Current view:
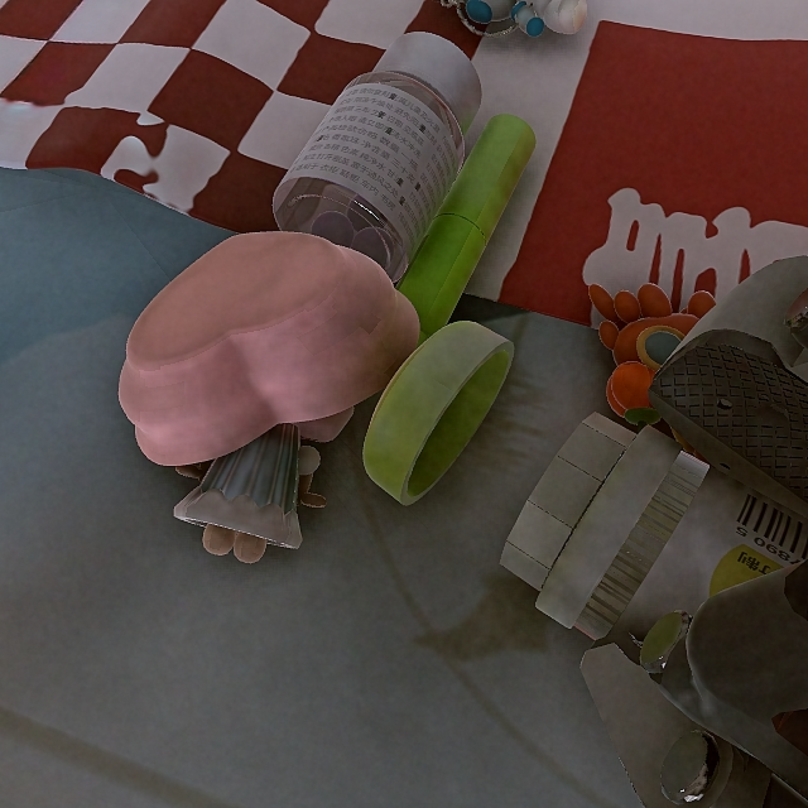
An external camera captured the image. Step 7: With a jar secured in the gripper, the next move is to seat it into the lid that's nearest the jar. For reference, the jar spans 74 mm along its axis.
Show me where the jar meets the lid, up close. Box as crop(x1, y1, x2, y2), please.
crop(330, 250, 760, 680)
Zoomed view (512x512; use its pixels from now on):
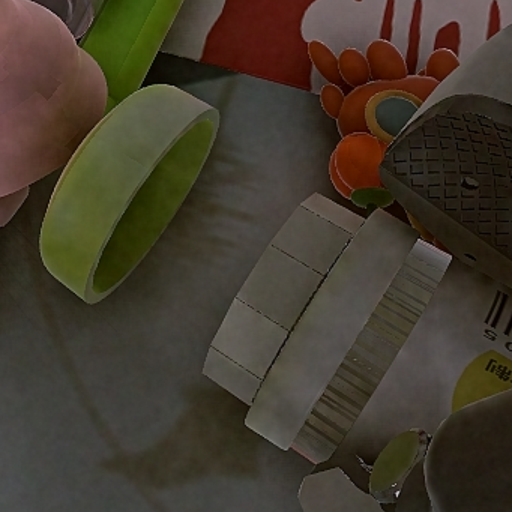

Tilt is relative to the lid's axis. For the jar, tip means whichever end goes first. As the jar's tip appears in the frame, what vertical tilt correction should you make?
Tip tilted up

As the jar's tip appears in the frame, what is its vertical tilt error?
Tip tilted down

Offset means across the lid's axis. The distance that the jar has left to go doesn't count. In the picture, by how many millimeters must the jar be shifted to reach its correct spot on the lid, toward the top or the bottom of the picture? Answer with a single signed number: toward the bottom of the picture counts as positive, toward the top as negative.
-0.8 mm

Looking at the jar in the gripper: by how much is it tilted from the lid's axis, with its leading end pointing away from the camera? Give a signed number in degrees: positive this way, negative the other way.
5.4

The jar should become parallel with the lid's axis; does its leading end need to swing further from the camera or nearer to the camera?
nearer

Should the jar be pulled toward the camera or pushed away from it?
pushed

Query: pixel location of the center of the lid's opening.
[154, 208]

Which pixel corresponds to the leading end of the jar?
[261, 285]

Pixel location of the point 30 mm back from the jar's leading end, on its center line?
[425, 386]

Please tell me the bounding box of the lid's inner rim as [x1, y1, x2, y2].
[93, 120, 213, 293]

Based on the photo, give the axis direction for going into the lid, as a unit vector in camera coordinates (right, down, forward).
[-0.79, -0.54, 0.29]

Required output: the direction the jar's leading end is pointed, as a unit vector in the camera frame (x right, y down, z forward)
[-0.79, -0.49, 0.38]

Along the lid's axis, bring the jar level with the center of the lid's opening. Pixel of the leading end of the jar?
[149, 210]
